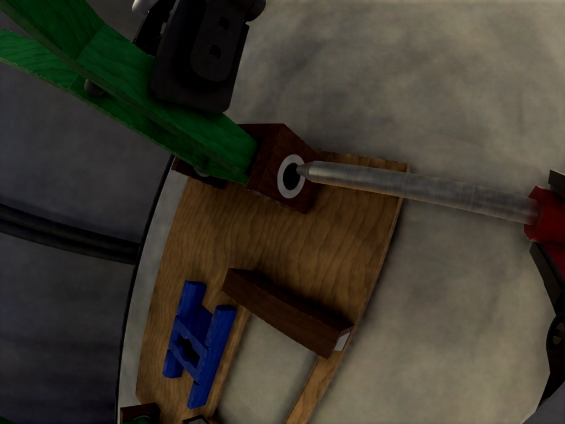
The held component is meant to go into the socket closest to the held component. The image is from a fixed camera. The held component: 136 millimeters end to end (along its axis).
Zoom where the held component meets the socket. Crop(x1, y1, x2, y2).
crop(230, 90, 380, 240)
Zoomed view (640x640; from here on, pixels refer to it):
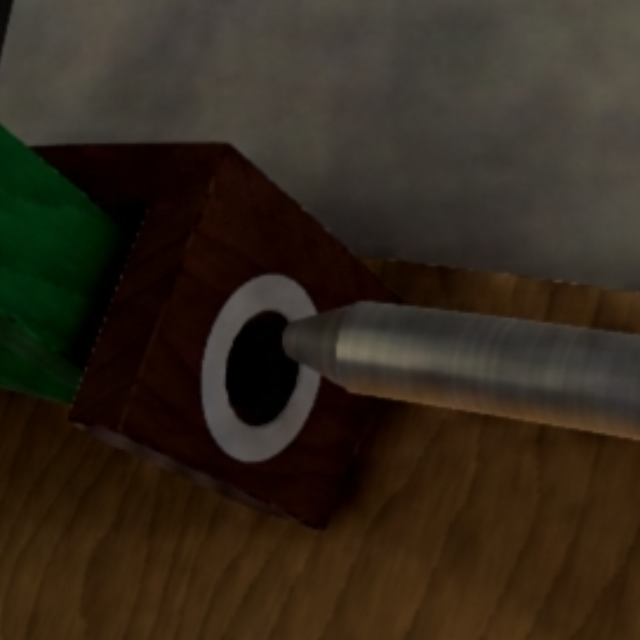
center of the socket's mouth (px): (264, 368)
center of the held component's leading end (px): (289, 338)
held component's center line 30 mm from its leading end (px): (578, 378)
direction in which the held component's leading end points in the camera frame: [-0.83, -0.19, 0.53]
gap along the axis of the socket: 7.8 mm
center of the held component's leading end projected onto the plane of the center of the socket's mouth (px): (231, 329)
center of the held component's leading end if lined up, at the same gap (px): (321, 379)
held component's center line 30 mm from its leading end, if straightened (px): (565, 387)
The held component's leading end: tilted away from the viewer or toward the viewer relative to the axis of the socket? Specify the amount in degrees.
toward, 6°
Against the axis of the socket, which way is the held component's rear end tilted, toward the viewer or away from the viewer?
away
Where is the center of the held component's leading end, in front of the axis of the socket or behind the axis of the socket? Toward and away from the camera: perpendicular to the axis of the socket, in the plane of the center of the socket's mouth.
in front
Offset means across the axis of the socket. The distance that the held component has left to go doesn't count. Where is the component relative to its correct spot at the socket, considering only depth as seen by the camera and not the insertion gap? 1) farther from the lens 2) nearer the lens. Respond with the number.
2
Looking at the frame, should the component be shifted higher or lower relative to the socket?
Lower
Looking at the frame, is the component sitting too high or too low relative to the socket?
Too high
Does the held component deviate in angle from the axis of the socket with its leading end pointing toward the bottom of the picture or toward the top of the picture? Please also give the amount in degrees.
down, 2°
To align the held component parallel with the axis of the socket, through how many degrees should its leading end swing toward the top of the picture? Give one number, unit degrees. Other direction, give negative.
2
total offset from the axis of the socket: 7.6 mm
